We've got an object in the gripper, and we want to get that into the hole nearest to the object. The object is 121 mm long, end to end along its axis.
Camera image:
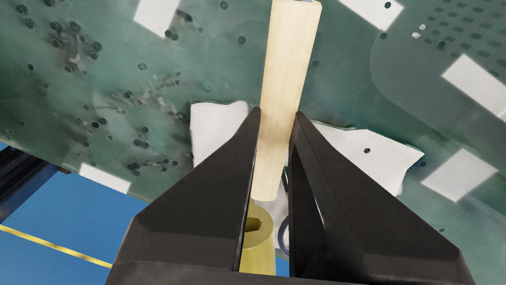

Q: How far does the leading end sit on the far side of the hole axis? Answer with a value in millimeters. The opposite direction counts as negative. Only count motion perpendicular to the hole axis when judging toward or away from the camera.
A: -3.1

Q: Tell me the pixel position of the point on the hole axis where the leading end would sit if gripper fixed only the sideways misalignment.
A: [241, 195]

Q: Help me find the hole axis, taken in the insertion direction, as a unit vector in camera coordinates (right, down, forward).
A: [0.07, 0.85, 0.53]

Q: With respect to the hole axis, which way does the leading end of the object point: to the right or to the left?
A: left

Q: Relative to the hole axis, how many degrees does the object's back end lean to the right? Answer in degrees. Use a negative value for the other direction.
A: 8

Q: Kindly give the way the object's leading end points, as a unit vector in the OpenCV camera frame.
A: [-0.08, 0.72, 0.69]

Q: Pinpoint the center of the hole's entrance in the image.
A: [245, 224]

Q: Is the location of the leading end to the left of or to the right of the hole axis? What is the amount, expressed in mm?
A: 11.9 mm right

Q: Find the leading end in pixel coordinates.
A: [262, 197]

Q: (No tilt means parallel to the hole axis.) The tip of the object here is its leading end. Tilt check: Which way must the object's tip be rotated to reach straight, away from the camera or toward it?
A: The tip must be rotated 13° toward the camera.

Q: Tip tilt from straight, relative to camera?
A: 13° away from the camera.

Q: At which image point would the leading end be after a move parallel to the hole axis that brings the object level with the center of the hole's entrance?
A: [264, 226]
